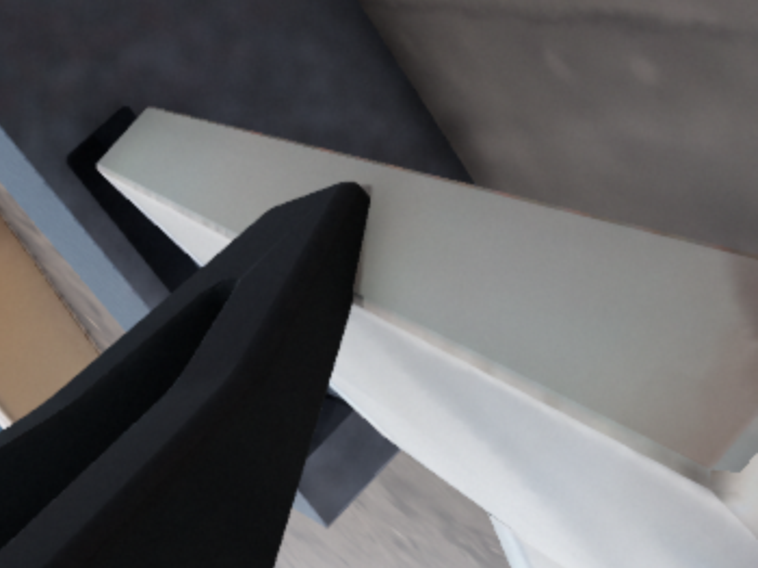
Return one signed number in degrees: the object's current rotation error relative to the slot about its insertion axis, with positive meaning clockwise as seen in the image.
-8
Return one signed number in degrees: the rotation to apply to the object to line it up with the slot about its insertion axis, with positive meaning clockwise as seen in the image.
8
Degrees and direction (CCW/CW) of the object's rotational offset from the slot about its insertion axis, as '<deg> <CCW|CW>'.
8 CCW
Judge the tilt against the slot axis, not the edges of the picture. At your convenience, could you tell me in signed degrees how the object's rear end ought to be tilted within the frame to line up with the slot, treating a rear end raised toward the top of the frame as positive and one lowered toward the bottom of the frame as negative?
+6°
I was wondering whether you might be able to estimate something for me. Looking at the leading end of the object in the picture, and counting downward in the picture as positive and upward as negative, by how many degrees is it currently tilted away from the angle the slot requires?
-6°
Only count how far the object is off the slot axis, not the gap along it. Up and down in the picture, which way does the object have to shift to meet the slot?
Down
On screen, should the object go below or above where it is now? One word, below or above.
below
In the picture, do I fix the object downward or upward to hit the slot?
Fix it downward in the picture.
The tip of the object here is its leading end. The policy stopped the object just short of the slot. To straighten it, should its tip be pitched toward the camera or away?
Its tip should be pitched toward the camera.
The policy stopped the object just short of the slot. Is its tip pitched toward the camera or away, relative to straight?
Its tip is pitched away from the camera.
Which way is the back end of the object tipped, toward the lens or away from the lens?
Toward the lens
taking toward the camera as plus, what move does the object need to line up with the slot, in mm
+3.5 mm
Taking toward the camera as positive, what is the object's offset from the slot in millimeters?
-3.5 mm
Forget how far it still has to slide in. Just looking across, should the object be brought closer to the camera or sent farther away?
closer
